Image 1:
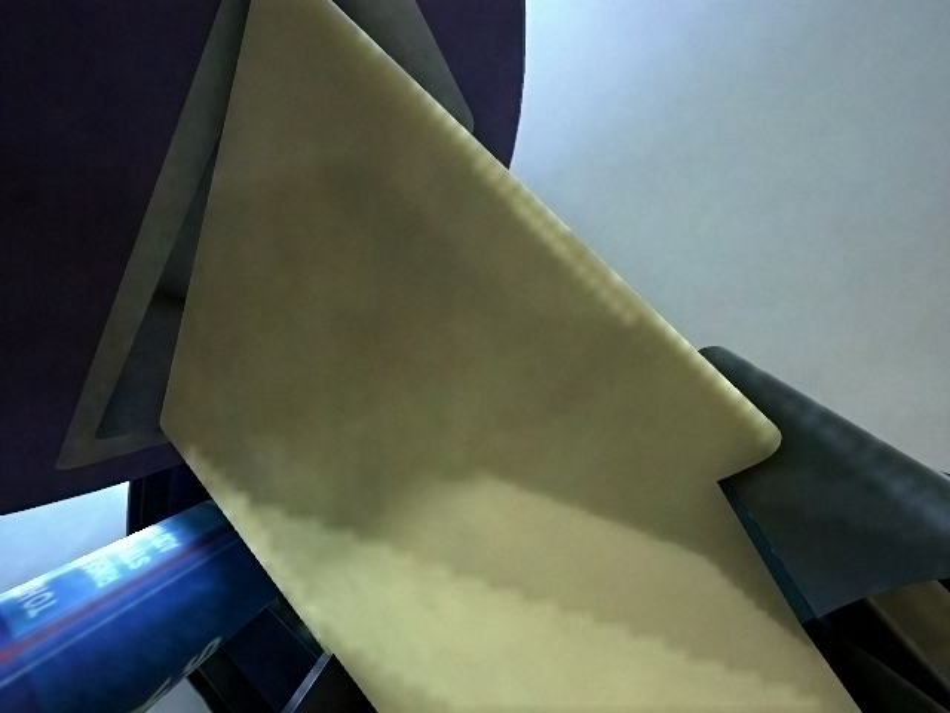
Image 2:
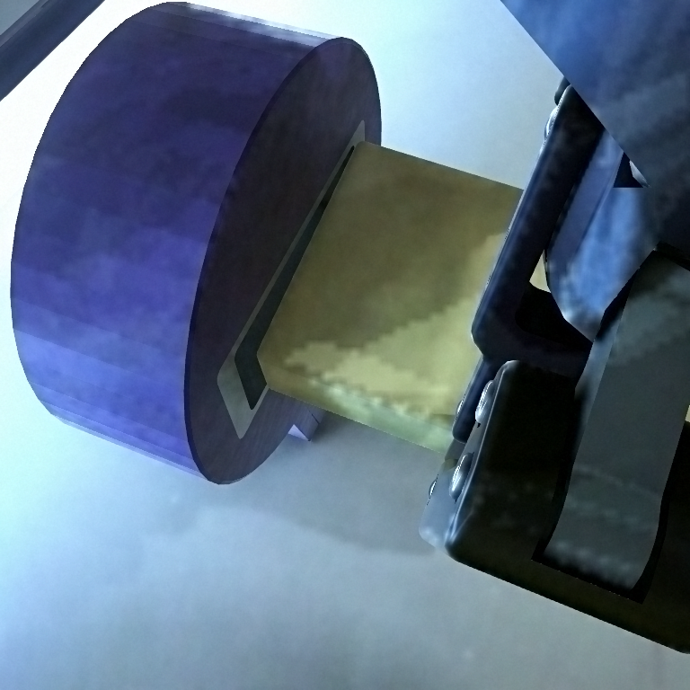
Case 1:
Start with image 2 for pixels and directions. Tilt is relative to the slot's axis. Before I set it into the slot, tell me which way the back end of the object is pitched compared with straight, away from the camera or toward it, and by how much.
Away from the camera by 4°
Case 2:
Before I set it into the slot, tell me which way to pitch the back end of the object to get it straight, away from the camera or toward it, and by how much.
Toward the camera by 4°
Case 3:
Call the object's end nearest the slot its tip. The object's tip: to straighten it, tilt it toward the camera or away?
Away, by 4°.
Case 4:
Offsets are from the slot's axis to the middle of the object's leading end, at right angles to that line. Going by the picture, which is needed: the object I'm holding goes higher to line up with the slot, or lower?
lower
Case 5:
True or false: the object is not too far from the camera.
False
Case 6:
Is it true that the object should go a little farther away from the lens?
No
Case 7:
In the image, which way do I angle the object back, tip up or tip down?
Tip down
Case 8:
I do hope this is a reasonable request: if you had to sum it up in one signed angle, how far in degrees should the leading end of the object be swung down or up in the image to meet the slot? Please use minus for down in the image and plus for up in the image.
-2°
